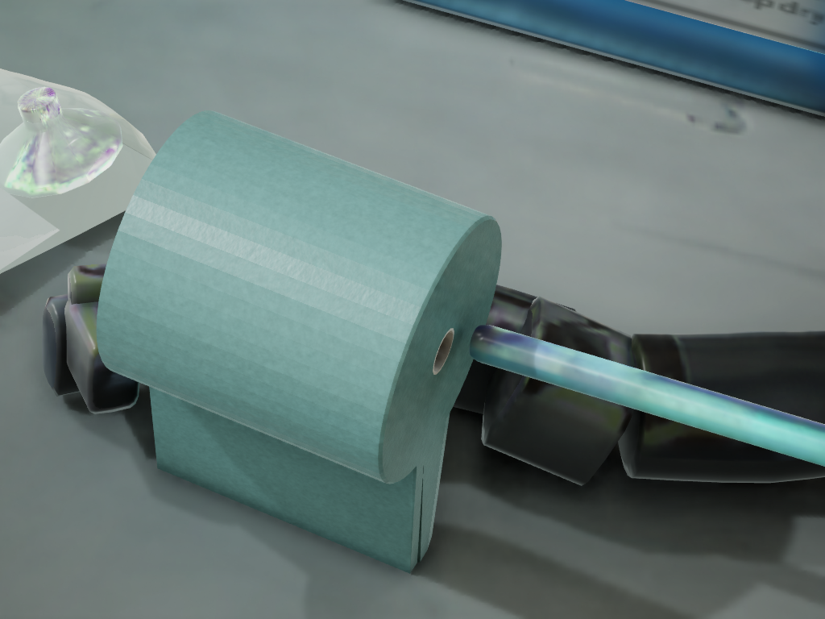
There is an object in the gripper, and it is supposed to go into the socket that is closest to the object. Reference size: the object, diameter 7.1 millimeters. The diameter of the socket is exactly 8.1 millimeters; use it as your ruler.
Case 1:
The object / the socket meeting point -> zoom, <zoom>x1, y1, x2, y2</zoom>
<zoom>390, 240, 610, 460</zoom>
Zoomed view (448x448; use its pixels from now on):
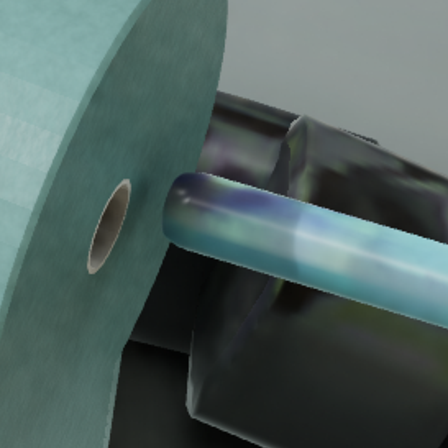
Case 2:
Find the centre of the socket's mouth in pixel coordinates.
(109, 226)
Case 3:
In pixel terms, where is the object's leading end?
(172, 204)
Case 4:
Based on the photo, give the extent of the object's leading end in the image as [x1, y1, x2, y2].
[156, 168, 187, 240]
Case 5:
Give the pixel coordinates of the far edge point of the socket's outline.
(119, 230)
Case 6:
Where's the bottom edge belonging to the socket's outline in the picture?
(92, 269)
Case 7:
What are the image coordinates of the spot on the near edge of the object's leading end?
(161, 200)
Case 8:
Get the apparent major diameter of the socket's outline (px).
92 px
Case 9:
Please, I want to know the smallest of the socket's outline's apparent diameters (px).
21 px
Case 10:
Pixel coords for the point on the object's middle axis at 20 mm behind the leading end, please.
(377, 265)
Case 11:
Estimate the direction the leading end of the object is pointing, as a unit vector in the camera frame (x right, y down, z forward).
[-0.91, -0.27, 0.32]
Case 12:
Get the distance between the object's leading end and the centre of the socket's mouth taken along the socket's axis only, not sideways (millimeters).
3.1 mm
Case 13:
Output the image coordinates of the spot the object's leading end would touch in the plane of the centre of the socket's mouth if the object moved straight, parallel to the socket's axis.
(141, 192)
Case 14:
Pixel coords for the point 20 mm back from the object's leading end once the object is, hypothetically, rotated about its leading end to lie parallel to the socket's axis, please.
(374, 283)
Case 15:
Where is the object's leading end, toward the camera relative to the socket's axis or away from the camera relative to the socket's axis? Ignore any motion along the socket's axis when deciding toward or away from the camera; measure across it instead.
Away
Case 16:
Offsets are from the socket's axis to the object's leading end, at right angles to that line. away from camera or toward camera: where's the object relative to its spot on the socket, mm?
away from camera, 6.9 mm
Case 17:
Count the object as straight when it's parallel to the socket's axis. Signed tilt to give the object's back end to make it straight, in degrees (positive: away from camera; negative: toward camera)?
+4°
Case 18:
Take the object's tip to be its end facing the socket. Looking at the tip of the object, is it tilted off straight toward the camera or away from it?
Away
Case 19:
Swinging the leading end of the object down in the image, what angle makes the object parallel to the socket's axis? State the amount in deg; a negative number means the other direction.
-4
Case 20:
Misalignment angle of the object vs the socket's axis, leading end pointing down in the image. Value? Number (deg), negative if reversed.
4
